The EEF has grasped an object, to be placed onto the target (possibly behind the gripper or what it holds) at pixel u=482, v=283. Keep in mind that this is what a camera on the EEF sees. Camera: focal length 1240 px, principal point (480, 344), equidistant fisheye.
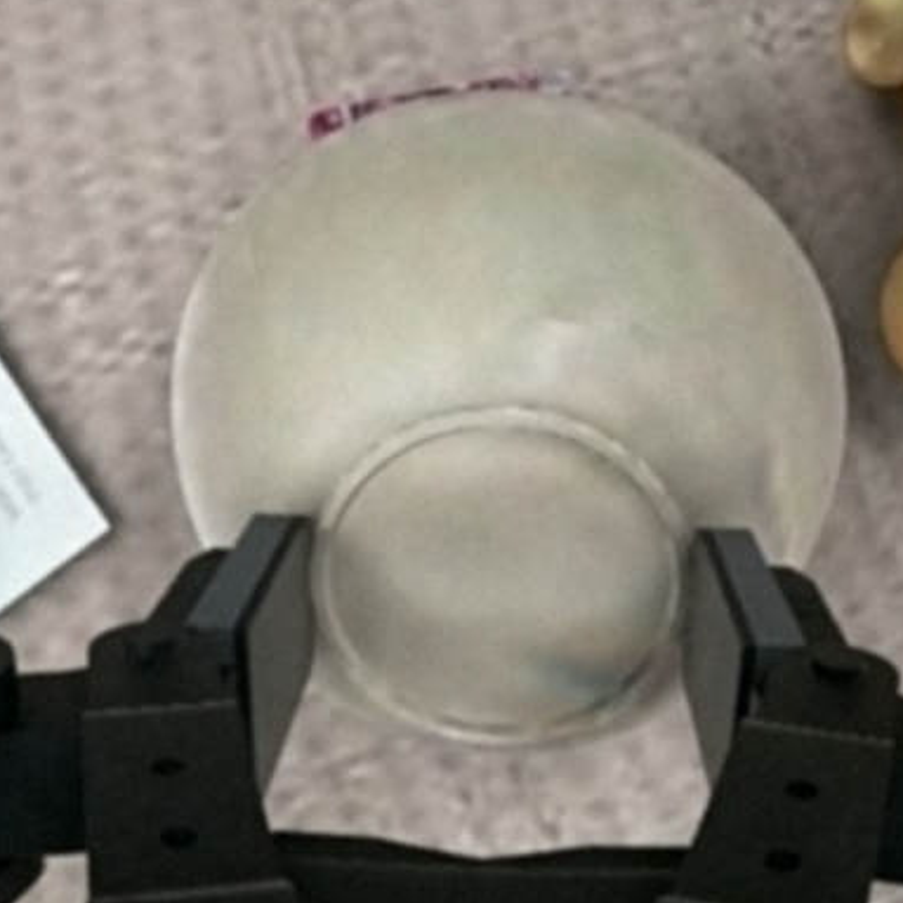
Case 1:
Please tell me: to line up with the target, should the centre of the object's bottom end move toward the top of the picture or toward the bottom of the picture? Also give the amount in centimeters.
Up, 3.29 cm

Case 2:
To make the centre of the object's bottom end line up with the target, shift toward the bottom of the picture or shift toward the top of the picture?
Up

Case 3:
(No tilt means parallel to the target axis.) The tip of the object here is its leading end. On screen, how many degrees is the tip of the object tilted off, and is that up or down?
24.7°, up

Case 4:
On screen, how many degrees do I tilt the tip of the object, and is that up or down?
24.7°, down

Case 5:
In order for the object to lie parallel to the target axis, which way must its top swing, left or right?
Right

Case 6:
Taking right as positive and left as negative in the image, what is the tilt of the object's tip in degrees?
8.1°
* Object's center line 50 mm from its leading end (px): (502, 556)
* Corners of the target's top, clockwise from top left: (303, 110), (570, 64), (664, 460), (386, 521)
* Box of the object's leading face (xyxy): [173, 89, 843, 708]
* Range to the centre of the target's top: 25.8 cm

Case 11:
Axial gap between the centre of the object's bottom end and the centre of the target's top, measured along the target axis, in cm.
Can't tell exactly from nearly end-on: about 3.10 to 5.80 cm. A side view would help.
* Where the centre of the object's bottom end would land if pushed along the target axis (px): (479, 441)
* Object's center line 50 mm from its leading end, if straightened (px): (560, 397)
